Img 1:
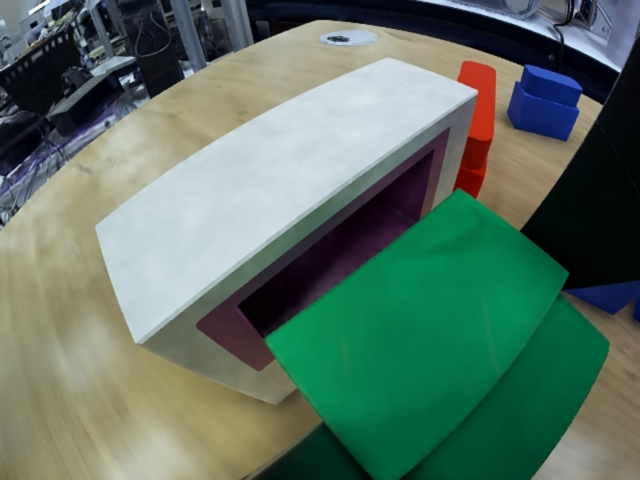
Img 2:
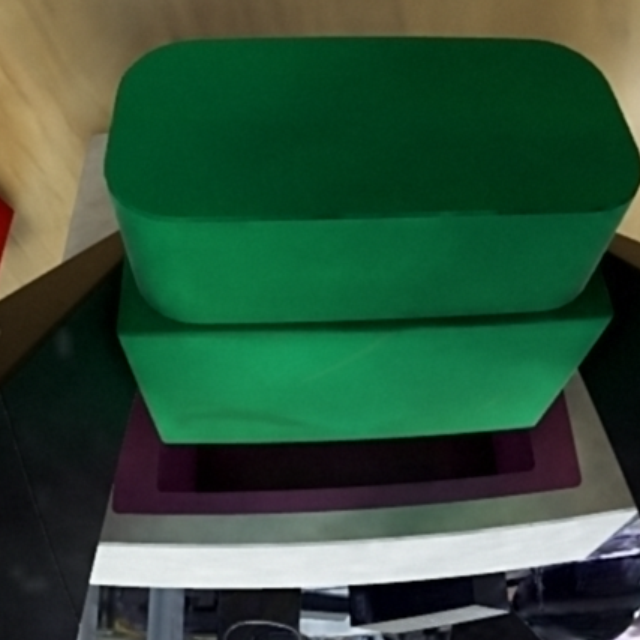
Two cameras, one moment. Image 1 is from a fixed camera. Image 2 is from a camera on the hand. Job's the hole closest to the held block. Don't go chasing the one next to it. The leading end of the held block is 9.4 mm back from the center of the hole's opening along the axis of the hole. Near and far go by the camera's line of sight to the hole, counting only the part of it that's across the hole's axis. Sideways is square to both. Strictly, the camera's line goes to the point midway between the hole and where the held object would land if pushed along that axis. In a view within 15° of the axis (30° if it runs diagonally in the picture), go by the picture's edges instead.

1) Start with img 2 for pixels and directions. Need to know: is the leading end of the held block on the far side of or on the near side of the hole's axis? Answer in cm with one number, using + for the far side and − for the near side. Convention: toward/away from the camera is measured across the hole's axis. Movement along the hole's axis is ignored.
0.36

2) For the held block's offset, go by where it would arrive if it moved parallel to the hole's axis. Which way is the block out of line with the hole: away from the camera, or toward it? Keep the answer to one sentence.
It is out of line away from the camera.

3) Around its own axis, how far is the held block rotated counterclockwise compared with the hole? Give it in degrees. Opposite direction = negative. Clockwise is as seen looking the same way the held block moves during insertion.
1

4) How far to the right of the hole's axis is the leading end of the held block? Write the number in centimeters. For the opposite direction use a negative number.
0.13

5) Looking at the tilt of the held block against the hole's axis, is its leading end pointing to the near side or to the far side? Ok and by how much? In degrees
far side, 2°

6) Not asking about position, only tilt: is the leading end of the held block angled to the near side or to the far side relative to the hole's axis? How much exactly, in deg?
far side, 2°

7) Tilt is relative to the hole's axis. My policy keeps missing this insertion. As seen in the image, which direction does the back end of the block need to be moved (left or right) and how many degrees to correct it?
Left, 5 degrees

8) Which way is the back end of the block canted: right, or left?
It's canted right.
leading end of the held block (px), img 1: [376, 284]
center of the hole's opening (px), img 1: [355, 253]
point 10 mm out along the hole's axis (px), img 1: [383, 276]
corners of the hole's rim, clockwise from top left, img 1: [233, 307], [434, 147], [418, 224], [275, 353]
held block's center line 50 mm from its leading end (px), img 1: [512, 416]
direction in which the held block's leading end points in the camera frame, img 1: [-0.60, -0.59, 0.54]
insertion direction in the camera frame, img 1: [-0.67, -0.56, 0.49]
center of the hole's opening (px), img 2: [341, 397]
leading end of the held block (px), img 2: [347, 355]
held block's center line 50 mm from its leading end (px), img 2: [373, 163]
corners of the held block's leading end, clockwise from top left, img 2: [171, 283], [504, 273], [536, 426], [161, 443]
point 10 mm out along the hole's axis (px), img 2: [340, 373]
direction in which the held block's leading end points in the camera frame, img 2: [-0.01, 0.63, 0.78]
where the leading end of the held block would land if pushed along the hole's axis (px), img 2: [348, 379]
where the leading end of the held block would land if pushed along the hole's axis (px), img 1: [352, 263]

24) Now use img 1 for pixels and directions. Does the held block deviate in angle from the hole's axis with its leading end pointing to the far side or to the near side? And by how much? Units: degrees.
far side, 4°

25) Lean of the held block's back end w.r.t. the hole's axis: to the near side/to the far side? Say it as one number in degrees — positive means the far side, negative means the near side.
-4

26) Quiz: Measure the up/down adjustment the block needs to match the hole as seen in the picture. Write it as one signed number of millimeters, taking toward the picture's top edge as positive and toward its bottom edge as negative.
+2.7 mm

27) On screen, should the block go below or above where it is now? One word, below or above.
above
